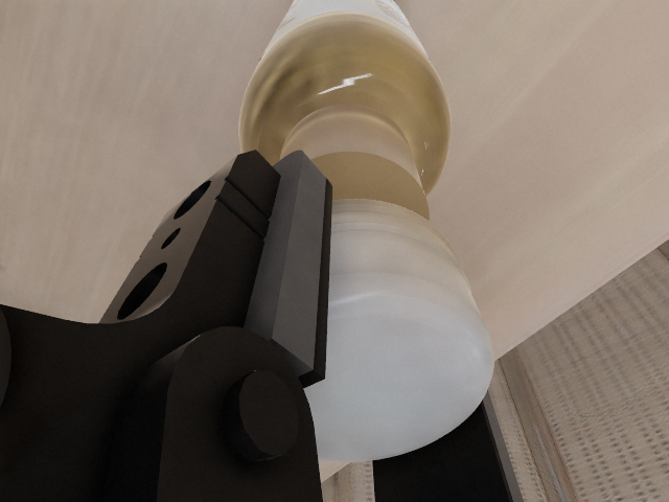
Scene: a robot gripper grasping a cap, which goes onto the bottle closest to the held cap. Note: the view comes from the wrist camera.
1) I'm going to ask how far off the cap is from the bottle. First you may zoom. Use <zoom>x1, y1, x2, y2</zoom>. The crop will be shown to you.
<zoom>190, 30, 600, 440</zoom>
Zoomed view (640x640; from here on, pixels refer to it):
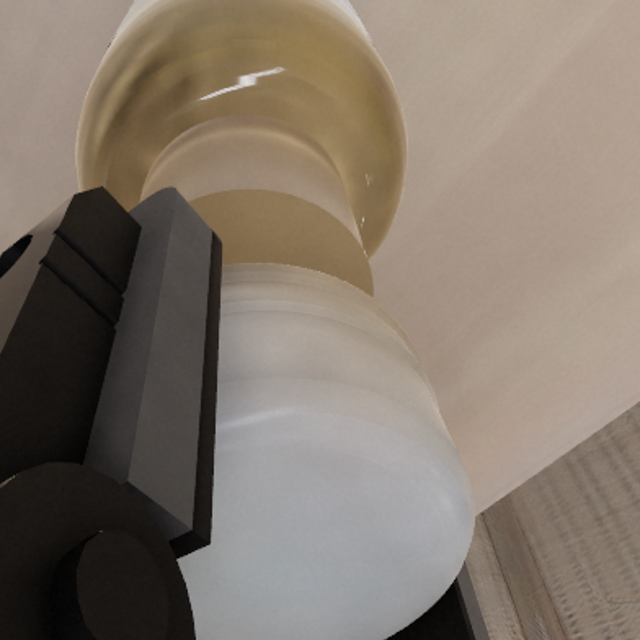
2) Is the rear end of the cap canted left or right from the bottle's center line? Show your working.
Leading end at (246, 417)
20 mm back along its center line: (265, 563)
If it were straight, that would be at (252, 571)
The difference has a component of 13.5 px right
At about 10.82 px/mm, that's 13.5 / 10.82 = 1.2 mm
Its rear end leans asin(1.2 / 20) = 3° that way, so its leading end points left
Final answer: Right
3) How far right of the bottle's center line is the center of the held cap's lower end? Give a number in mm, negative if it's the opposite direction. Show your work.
Leading end at (246, 417), bottle at (246, 305)
Gap along the axis ≈ 20.0 mm
Pushed straight on, it lands at (243, 315)
Its miss has a component of 3.3 px left
Scale that way ≈ 7.11 px/mm
Offset = 3.3 / 7.11 = 0.5 mm
Final answer: -0.5
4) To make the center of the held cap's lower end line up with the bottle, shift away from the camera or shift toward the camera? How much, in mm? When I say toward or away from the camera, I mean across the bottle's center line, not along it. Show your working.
Leading end at (246, 417), bottle at (246, 305)
Gap along the axis ≈ 20.0 mm
Pushed straight on, it lands at (243, 315)
Its miss has a component of 9.9 px away from the camera
Scale that way ≈ 5.75 px/mm
Offset = 9.9 / 5.75 = 1.7 mm
Final answer: 1.7 mm toward
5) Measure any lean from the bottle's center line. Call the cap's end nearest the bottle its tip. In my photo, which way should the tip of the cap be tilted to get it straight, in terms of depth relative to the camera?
Toward the camera
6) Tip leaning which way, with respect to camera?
Away from the camera.
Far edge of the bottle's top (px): (249, 397)
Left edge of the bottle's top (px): (120, 310)
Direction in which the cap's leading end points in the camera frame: [-0.06, -0.58, 0.82]
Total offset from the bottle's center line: 1.8 mm
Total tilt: 5 degrees
